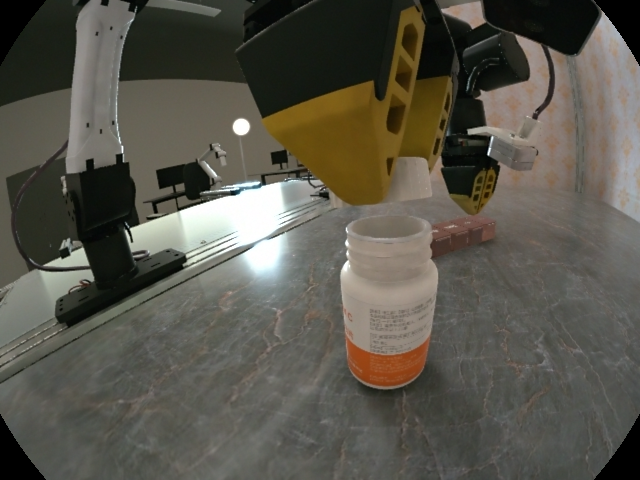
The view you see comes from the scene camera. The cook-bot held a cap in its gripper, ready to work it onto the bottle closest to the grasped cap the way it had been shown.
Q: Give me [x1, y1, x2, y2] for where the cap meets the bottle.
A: [290, 160, 450, 320]
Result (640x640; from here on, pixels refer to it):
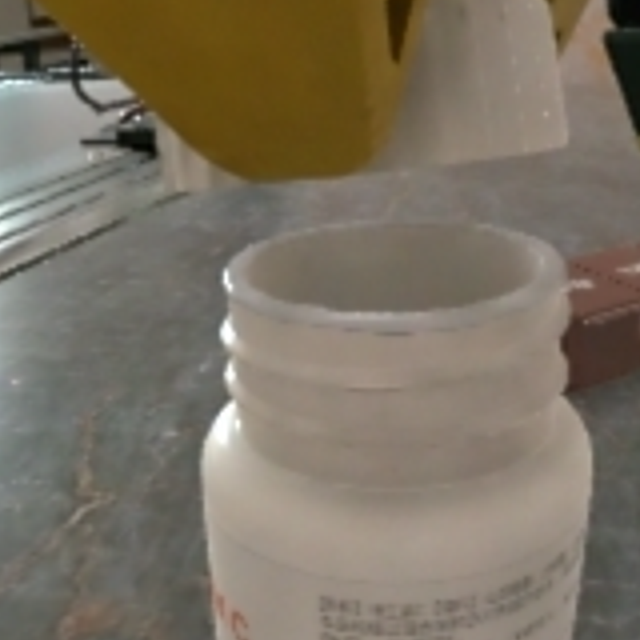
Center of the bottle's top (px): (393, 261)
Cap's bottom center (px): (365, 164)
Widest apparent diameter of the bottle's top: 344 px
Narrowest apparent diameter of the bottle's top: 104 px
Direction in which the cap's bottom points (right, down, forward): [0.14, 0.98, 0.16]
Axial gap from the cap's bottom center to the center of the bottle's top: 9.9 mm
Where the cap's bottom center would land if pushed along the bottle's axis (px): (370, 257)
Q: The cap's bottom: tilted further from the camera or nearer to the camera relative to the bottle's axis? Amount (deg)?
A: 9 deg nearer
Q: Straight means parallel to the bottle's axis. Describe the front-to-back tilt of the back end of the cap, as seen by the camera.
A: Leaning away from the camera
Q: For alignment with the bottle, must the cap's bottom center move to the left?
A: No
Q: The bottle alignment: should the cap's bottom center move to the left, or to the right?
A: Right
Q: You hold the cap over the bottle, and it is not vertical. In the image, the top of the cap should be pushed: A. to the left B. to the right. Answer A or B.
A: B
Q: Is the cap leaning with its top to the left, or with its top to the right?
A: Top to the left
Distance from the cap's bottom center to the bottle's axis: 2.9 mm
